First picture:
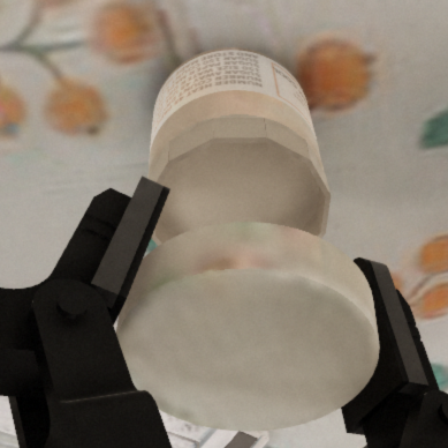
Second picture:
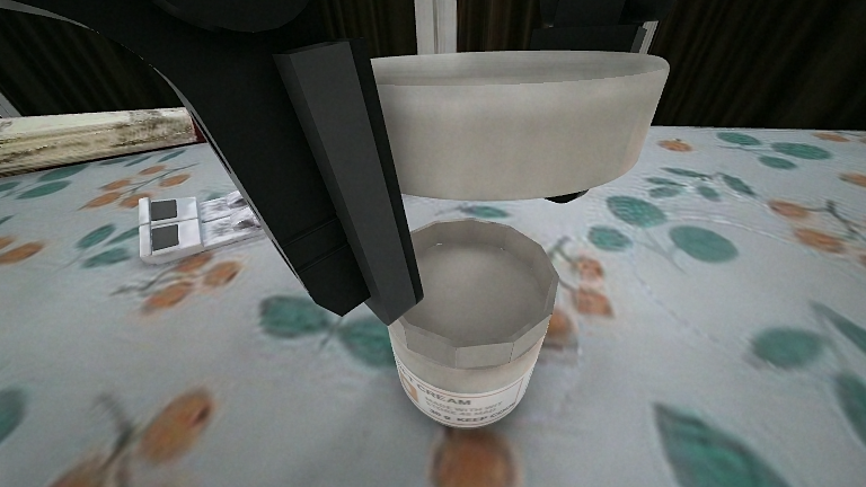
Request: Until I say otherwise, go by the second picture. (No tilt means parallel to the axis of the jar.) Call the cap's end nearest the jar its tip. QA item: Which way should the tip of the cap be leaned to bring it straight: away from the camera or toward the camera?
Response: The tip should be leaned 4° away from the camera.

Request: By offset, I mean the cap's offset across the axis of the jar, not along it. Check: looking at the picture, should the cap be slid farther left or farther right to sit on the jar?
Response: Farther left

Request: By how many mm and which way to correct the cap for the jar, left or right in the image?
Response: 0.6 mm left
